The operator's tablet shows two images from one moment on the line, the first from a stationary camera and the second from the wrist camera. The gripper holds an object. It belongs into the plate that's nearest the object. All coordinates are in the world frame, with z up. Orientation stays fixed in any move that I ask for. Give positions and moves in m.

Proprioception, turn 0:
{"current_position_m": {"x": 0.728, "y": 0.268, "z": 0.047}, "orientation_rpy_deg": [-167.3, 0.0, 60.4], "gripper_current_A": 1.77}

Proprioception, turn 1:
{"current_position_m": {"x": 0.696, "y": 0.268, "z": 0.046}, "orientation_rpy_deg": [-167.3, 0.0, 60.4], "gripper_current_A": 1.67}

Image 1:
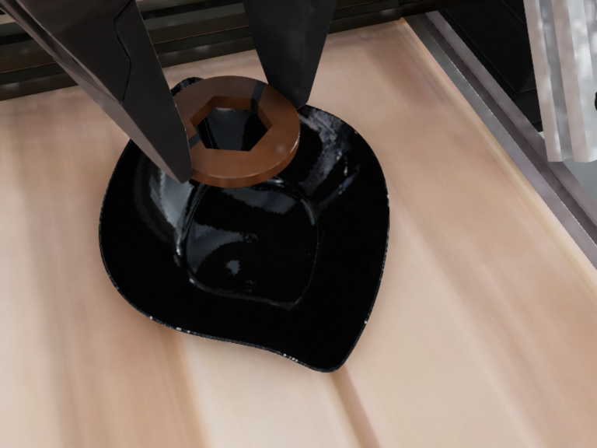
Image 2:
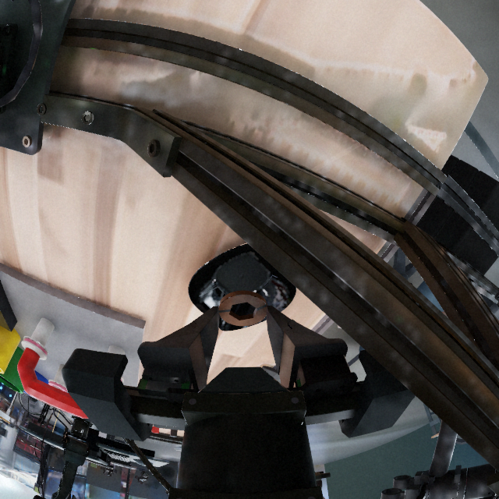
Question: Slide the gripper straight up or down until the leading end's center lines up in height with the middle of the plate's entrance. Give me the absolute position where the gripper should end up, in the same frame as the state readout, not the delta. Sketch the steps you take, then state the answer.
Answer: Now at {"x": 0.696, "y": 0.268, "z": 0.046}
Move by {"x": 0.000, "y": 0.000, "z": -0.022}
x: 0.696 + 0.000 = 0.696
y: 0.268 + 0.000 = 0.268
z: 0.046 - 0.022 = 0.024
Answer: {"x": 0.696, "y": 0.268, "z": 0.024}
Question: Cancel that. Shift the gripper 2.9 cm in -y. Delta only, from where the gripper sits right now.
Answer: {"x": 0.000, "y": -0.029, "z": 0.000}
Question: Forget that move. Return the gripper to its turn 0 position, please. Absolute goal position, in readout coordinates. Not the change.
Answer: {"x": 0.728, "y": 0.268, "z": 0.047}
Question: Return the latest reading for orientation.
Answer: [-167.3, 0.0, 60.4]
